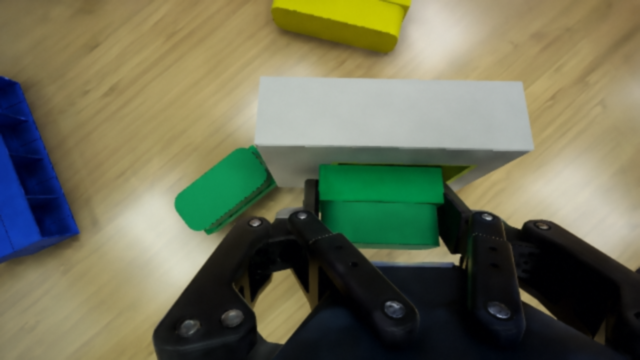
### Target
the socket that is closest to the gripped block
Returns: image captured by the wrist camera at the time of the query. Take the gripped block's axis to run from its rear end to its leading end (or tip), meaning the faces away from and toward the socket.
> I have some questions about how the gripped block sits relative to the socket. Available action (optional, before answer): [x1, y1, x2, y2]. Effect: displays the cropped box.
[230, 60, 530, 360]
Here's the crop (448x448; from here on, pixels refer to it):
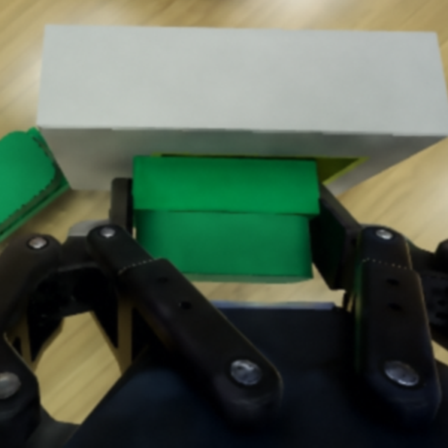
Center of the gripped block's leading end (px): (216, 172)
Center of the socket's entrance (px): (247, 171)
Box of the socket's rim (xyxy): [156, 154, 360, 185]
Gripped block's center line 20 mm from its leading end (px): (218, 224)
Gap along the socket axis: 1 mm
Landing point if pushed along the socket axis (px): (216, 170)

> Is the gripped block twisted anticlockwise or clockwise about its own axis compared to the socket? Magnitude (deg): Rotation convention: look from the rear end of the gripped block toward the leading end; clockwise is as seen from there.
0 degrees

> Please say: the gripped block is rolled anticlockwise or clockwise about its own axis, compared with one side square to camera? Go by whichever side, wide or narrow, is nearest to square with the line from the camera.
Clockwise

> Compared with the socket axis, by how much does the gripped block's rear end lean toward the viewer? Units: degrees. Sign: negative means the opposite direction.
2

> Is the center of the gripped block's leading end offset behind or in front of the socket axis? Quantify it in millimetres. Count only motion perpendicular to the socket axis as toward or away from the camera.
In front, 3 mm

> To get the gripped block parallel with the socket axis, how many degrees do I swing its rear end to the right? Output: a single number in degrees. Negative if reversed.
0
